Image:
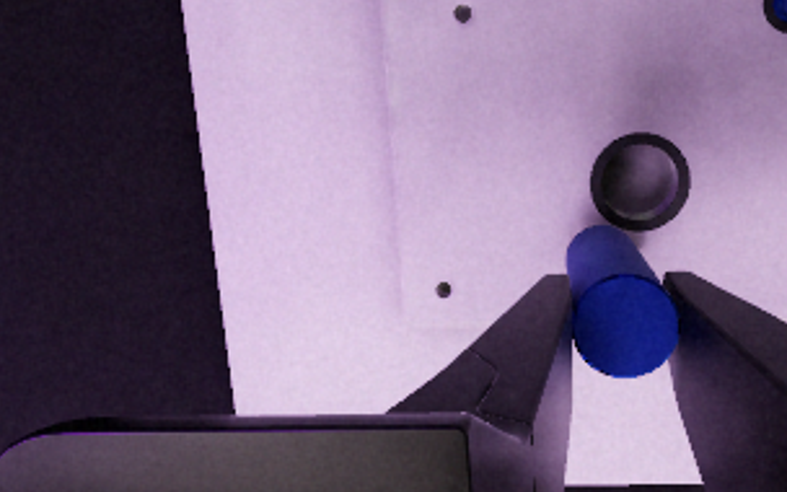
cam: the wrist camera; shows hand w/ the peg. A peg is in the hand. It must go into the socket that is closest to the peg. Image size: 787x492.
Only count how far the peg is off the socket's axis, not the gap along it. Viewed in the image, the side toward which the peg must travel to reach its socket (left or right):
Right

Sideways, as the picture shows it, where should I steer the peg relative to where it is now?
Further right

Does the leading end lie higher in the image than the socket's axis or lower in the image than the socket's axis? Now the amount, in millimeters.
lower, 17.0 mm

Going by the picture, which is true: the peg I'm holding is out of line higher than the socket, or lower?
lower

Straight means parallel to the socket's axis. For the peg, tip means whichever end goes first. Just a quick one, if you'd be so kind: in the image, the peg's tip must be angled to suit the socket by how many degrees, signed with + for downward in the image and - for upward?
-4°

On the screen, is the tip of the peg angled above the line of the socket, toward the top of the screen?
No

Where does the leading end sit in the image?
(601, 260)

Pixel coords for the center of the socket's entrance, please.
(640, 183)

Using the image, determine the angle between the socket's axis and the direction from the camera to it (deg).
11°

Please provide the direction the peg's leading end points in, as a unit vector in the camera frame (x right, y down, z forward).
[0.04, -0.14, 0.99]

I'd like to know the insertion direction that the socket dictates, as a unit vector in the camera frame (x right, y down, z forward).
[0.03, -0.20, 0.98]

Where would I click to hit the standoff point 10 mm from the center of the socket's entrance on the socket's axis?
(646, 190)

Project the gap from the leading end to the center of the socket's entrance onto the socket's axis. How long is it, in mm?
Hard to tell from nearly end-on: about 0 to 11 mm. A look from the side would settle it.

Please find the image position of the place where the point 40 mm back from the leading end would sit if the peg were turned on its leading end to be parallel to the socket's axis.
(620, 325)
